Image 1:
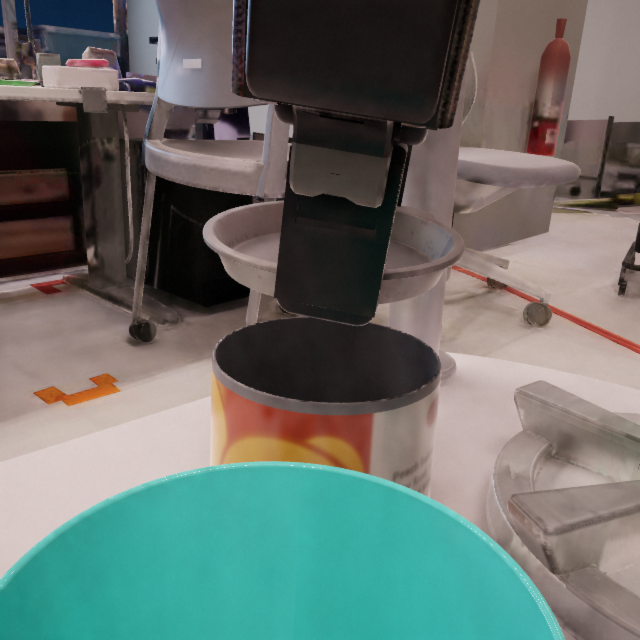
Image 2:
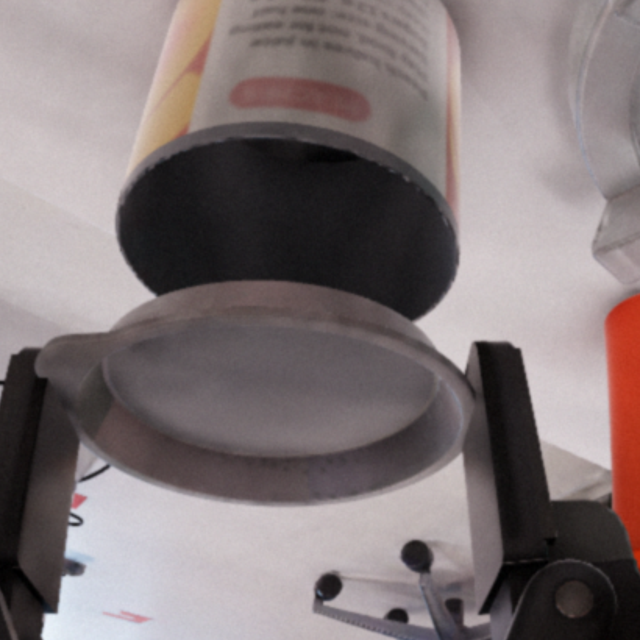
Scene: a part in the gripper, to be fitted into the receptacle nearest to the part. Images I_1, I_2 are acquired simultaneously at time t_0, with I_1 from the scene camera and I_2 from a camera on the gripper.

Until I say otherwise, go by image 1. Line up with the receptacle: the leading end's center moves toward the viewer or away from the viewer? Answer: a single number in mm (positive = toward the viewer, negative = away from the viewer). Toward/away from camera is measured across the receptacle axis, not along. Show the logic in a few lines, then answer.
Image 1: leading end at [331, 264], receptacle at [326, 353]
Image 2: leading end at [270, 381], receptacle at [284, 257]
Let g be the gap along the axis, d the offset away from image 1's camera, and s the offset to the right in image 1
s ≈ 0.1 mm
In image 1 it looks 23.2 mm out along the axis: 0.93 g + 0.37 d = 23.2
In image 2 it looks 0.5 mm across the axis (right is positive): -0.97 d - 0.26 s = 0.5
Solving: g = 25.2 mm, d = -0.5 mm
=> -0.5
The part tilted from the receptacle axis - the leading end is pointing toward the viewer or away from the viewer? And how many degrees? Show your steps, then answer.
If it were straight, the part would be seen about 76° from end-on
It's seen about 71° from end-on
Its tail end leans 76 - 71 = 5° toward the viewer, so its leading end points away from the viewer
=> 5° away
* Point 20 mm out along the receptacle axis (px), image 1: [330, 283]
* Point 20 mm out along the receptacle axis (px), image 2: [270, 353]
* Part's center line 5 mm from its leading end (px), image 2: [268, 408]
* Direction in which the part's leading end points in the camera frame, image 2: [0.04, -0.75, 0.66]
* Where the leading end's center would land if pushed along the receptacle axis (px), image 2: [287, 257]
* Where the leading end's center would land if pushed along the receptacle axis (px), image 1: [327, 354]
